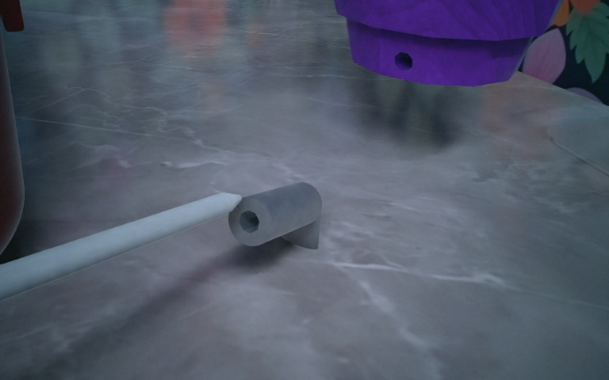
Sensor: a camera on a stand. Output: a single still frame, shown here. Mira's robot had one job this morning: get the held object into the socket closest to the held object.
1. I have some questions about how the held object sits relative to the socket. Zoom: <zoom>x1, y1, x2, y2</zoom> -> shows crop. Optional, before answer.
<zoom>190, 110, 330, 250</zoom>
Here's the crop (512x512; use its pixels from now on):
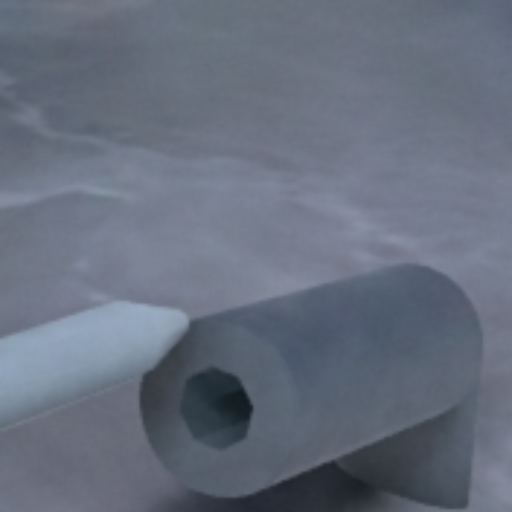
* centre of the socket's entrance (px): (216, 408)
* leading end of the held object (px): (180, 321)
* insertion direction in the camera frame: [0.44, -0.13, 0.89]
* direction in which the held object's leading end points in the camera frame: [0.45, -0.18, 0.88]
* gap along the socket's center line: 2.0 mm
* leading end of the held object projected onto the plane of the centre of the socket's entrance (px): (193, 317)
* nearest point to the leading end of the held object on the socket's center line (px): (202, 413)

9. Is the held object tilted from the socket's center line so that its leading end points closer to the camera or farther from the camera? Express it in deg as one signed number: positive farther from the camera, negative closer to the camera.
-1

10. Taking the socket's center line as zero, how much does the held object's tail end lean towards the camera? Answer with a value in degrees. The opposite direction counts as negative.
-1

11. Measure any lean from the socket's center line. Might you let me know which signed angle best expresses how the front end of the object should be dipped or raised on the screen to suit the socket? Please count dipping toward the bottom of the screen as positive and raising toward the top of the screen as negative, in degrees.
+3°

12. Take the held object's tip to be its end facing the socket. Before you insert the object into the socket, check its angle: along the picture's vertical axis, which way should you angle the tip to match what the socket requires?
Down

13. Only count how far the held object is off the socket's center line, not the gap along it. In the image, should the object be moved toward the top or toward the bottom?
Bottom

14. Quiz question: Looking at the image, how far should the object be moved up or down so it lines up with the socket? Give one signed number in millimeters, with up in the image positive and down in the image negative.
-7.7 mm
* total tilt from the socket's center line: 3 deg
